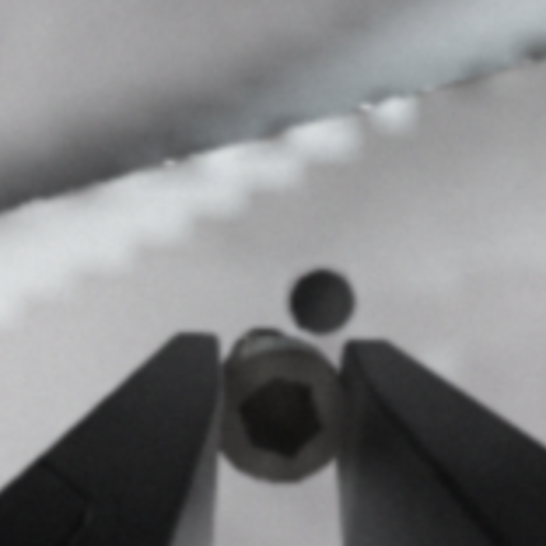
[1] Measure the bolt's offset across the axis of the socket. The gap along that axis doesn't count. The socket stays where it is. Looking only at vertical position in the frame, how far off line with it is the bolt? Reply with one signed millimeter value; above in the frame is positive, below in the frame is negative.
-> -8 mm

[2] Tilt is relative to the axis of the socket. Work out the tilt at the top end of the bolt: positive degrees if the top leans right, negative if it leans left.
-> +7°

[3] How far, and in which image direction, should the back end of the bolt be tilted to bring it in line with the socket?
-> 7° to the left

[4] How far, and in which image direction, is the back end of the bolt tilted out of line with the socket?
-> 7° to the right

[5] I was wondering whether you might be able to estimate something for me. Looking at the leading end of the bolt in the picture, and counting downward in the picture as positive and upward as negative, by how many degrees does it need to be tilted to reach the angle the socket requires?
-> +9°

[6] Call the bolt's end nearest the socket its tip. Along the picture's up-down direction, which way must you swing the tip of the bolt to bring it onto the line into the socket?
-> Downward

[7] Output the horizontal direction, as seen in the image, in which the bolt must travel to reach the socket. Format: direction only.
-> right
